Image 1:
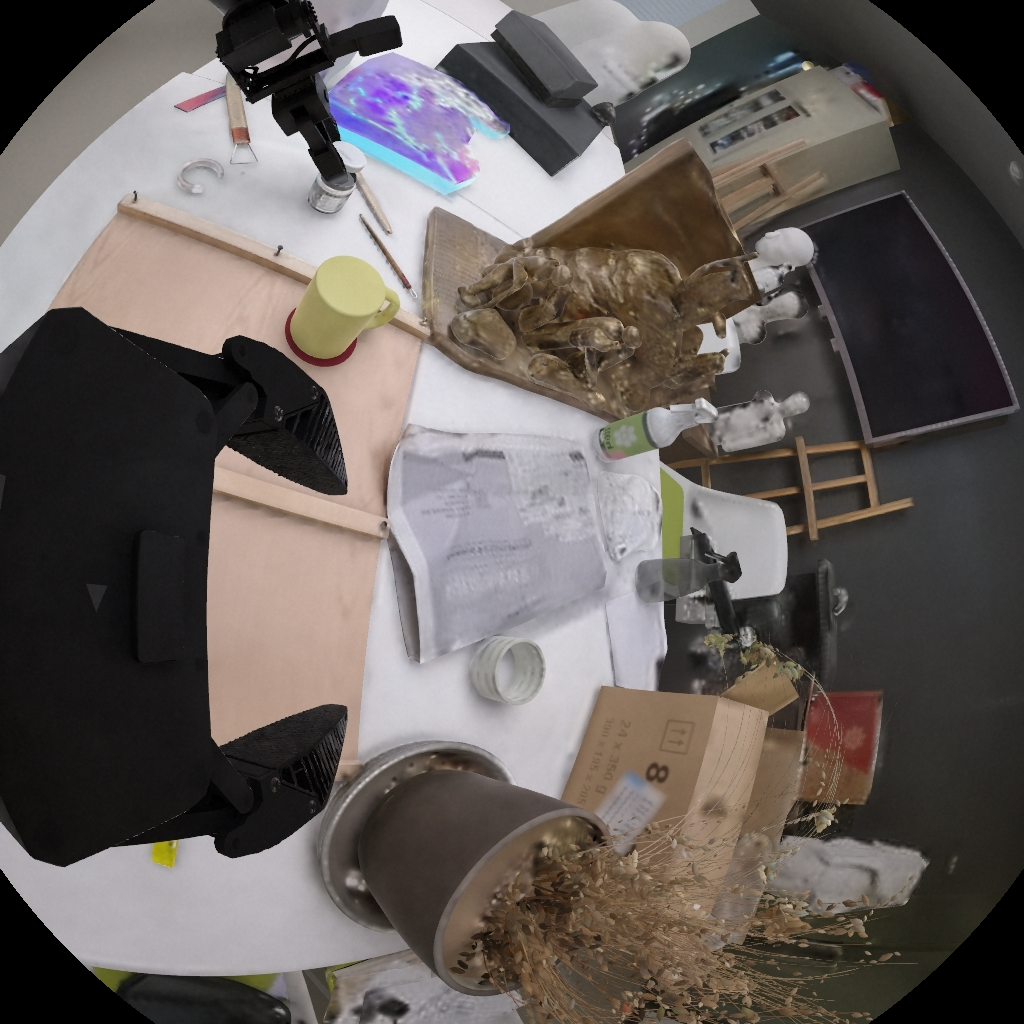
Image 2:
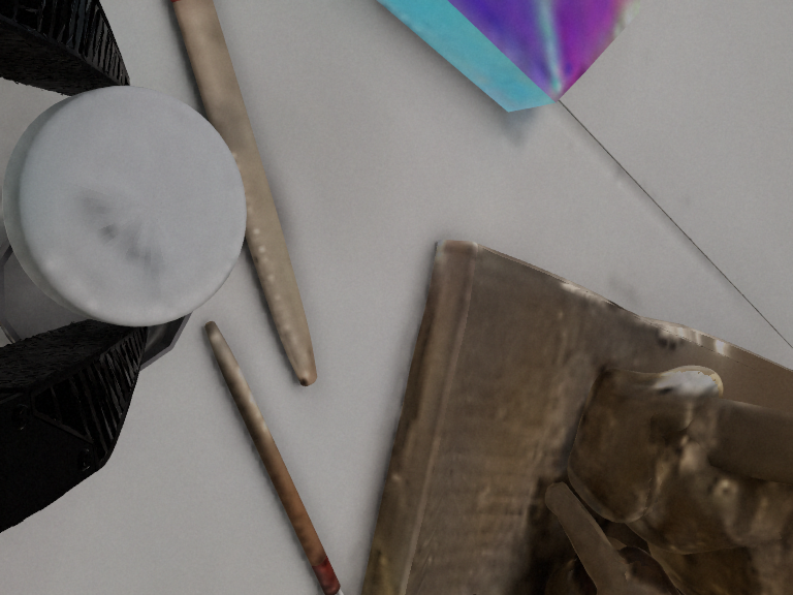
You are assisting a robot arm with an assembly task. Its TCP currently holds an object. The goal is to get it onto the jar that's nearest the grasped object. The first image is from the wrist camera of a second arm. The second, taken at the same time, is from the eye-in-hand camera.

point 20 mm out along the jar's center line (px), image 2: (131, 295)
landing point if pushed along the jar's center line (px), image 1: (340, 165)
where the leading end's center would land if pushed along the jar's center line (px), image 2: (112, 209)
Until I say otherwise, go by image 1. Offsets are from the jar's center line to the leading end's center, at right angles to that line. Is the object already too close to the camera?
No
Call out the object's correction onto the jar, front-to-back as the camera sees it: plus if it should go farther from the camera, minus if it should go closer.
-21.0 mm
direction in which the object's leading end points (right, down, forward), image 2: [-0.75, -0.08, 0.65]
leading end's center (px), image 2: (129, 209)
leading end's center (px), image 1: (344, 159)
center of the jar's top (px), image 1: (340, 174)
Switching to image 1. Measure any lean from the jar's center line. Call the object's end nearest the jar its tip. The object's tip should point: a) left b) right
b
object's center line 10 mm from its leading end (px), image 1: (348, 154)
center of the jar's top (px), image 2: (105, 288)
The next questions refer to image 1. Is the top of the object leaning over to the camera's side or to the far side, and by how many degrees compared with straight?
To the far side, 4 degrees.
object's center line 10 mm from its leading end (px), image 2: (148, 209)
